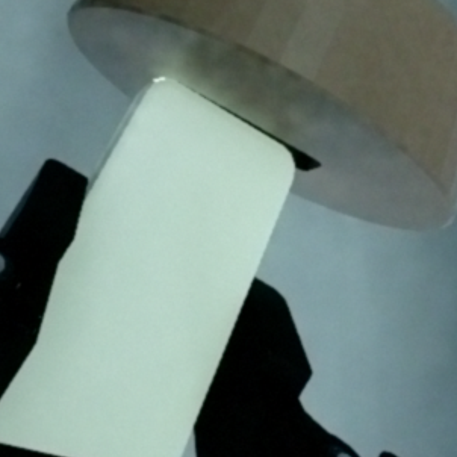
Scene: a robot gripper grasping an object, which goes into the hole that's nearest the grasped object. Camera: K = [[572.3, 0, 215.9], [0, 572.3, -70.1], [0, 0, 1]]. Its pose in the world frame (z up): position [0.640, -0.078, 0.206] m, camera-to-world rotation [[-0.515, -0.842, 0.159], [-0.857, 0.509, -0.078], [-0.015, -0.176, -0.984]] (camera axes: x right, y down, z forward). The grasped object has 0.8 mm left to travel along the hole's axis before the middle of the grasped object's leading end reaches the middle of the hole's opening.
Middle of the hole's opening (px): (239, 126)
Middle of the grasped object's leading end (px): (222, 115)
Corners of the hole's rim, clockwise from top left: (169, 76), (325, 164), (303, 172), (164, 92)
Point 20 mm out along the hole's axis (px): (189, 232)
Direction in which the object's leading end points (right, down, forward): [0.45, -0.76, 0.47]
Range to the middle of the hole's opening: 11.5 cm
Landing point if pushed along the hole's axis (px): (224, 111)
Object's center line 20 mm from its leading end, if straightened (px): (168, 224)
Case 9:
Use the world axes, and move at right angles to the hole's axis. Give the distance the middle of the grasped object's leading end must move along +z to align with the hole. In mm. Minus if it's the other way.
-4.4
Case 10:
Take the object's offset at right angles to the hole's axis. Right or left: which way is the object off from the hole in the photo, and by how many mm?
Left, 3.7 mm
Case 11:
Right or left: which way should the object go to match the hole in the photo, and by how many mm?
Right, 3.7 mm
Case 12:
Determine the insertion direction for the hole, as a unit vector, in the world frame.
[0.47, -0.81, -0.35]
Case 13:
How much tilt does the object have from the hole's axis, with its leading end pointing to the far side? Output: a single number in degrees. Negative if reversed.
-1
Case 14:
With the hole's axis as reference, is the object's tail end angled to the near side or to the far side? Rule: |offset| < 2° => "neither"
neither
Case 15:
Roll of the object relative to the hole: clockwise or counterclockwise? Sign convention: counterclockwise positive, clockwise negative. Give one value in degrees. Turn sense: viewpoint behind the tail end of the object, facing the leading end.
-8
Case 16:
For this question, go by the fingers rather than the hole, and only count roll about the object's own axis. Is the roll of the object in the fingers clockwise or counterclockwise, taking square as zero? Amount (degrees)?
3° counterclockwise
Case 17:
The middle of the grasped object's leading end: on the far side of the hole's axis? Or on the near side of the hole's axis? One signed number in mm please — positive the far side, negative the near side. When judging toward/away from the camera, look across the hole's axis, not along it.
-5.0
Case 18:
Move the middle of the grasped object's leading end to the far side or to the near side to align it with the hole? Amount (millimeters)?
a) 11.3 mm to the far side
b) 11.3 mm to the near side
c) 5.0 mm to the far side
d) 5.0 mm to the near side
c
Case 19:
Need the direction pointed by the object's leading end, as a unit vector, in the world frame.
[0.48, -0.81, -0.33]
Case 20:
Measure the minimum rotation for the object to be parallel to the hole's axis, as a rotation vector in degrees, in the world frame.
[1, 0, 0]
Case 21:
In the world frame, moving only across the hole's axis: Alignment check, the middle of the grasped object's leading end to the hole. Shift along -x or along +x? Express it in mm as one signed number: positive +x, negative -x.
-4.3
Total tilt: 1°
